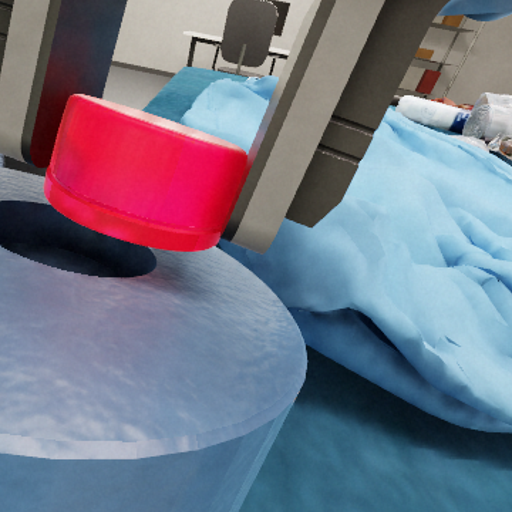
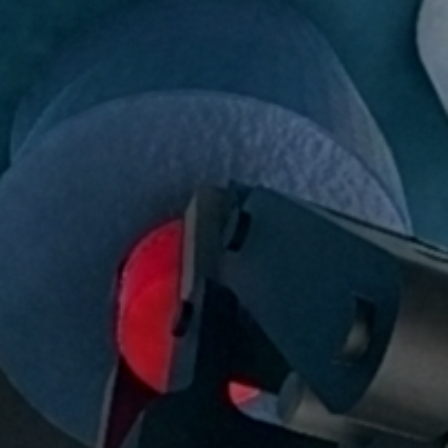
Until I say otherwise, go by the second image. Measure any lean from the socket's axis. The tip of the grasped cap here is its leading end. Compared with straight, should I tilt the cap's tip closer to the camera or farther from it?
Farther from the camera.
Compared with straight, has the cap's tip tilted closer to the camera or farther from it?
Closer to the camera.
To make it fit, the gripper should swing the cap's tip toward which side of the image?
Right
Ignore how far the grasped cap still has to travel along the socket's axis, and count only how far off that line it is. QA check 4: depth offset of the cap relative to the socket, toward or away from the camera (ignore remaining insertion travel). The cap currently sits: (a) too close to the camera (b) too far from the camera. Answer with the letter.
a
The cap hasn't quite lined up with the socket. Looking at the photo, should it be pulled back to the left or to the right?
It should be pulled back to the left.
